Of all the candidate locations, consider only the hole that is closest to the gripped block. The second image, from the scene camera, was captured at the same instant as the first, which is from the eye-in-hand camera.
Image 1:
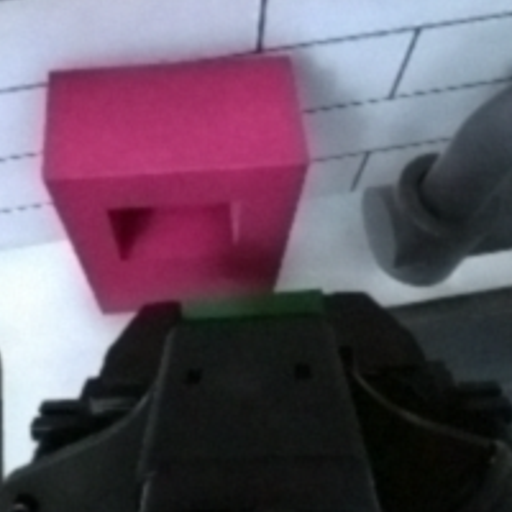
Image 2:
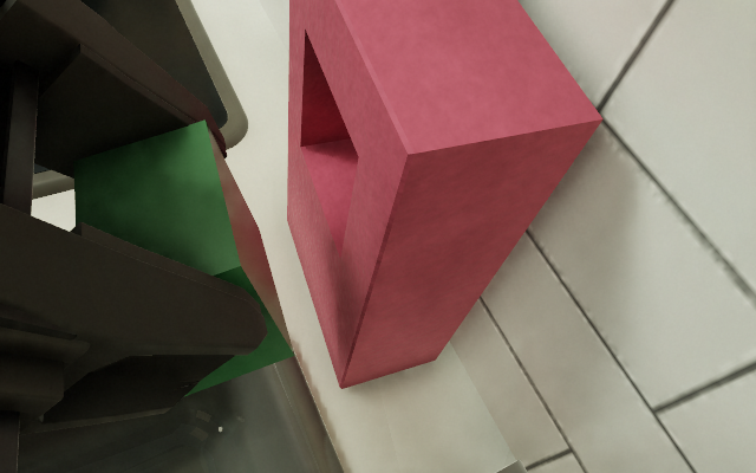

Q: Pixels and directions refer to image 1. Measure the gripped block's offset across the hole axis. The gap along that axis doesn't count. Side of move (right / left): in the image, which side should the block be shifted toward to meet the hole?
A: Left
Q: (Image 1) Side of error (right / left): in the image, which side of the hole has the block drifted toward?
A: Right
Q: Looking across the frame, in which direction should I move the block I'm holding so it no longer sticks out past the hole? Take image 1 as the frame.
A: To the left.
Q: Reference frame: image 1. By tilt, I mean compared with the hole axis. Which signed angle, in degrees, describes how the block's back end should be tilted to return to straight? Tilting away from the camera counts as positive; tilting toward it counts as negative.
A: -13°
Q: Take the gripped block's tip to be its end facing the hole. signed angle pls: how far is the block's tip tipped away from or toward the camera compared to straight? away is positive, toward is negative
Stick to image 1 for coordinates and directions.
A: -13°
